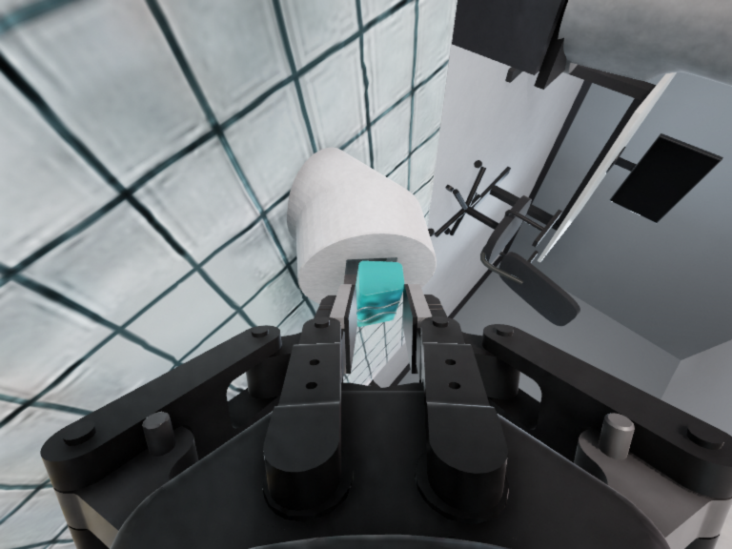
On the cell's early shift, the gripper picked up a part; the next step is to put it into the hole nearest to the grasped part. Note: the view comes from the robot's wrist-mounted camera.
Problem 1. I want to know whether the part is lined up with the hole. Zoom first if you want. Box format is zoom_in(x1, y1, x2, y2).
zoom_in(310, 220, 440, 350)
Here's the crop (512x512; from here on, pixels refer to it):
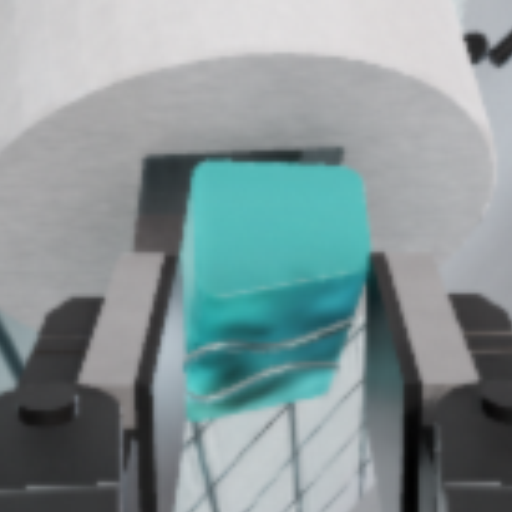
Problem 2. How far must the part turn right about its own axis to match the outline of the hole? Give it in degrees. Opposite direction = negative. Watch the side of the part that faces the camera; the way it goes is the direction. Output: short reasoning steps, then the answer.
Across its leading end, its midline runs from (183, 229) to (339, 235)
Matched to the hole, that would run from (183, 229) to (339, 235)
So it's rolled about 0°
Answer: 0
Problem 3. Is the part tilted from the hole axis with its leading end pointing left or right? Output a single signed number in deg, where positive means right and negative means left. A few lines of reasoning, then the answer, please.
Leading end at (261, 232)
20 mm back along its center line: (271, 373)
If it were straight, that would be at (287, 377)
The difference has a component of 16.0 px left
At about 8.64 px/mm, that's 16.0 / 8.64 = 1.9 mm
Its rear end leans asin(1.9 / 20) = 5° that way, so its leading end points right
Answer: 5
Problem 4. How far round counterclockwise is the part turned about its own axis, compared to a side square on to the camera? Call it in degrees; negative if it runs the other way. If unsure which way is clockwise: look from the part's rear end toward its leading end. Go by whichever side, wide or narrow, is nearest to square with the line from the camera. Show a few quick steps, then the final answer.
Across its leading end, its midline runs from (183, 229) to (339, 235)
Square to the camera, that would run from (183, 237) to (340, 227)
So it's rolled about 10° clockwise
Answer: -10
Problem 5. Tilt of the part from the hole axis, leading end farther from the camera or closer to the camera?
farther
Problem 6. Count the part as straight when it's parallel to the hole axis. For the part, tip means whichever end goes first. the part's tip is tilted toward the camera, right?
no
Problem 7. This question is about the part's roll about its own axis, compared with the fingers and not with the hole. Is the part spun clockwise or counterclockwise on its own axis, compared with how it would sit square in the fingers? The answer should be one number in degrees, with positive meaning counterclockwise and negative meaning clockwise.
-8
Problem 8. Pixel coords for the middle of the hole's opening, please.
(229, 227)
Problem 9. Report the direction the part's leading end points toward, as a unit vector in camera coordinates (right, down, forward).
[-0.04, -0.80, 0.60]
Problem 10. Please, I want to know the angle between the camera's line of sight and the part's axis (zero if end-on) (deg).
54°
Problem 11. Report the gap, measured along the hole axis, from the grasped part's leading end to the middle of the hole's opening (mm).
1.8 mm
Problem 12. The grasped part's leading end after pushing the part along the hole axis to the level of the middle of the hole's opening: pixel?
(259, 219)
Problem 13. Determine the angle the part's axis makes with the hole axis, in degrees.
7°
